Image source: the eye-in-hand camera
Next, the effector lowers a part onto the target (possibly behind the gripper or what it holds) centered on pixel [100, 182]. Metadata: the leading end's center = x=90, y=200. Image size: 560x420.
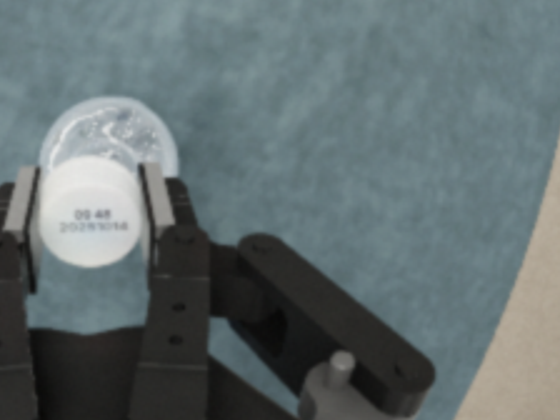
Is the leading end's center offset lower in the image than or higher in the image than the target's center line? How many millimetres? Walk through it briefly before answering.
Leading end at x=90, y=200, target at x=100, y=182
Gap along the axis ≈ 33.5 mm
Pushed straight on, it lands at x=99, y=183
Its miss has a component of 0.6 px down in the image
Scale that way ≈ 2.75 px/mm
Offset = 0.6 / 2.75 = 0.2 mm
Final answer: 0.2 mm lower

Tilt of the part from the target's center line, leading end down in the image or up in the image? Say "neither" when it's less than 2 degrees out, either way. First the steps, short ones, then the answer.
Leading end at x=90, y=200
10 mm back along its center line: x=90, y=218
If it were straight, that would be at x=87, y=206
The difference has a component of 12.3 px down in the image
At about 3.42 px/mm, that's 12.3 / 3.42 = 3.6 mm
Its rear end leans asin(3.6 / 10) = 21° that way, so its leading end points up in the image
Final answer: Up
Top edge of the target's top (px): x=100, y=147
